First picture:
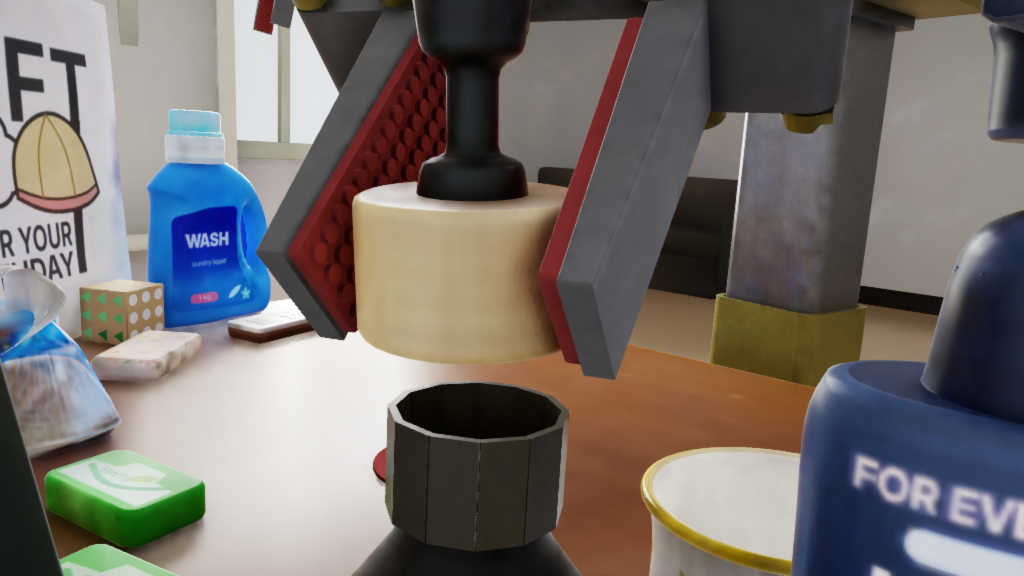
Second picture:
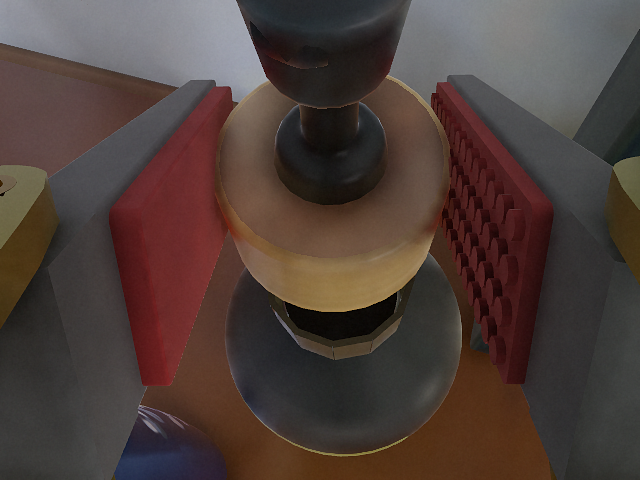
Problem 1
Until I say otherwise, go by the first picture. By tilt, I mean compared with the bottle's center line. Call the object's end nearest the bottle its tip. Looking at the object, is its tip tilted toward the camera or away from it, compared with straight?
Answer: away
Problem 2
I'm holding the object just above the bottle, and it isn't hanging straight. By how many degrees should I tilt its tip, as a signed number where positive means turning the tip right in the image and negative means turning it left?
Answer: -3°
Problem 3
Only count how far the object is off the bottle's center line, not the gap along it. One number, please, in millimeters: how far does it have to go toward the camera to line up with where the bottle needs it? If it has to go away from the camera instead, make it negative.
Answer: -5.6 mm
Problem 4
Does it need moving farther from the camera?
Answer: Yes.
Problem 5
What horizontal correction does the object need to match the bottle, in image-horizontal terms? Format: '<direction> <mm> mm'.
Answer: right 1.7 mm
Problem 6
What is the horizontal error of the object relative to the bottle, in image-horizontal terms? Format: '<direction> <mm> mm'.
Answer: left 1.7 mm
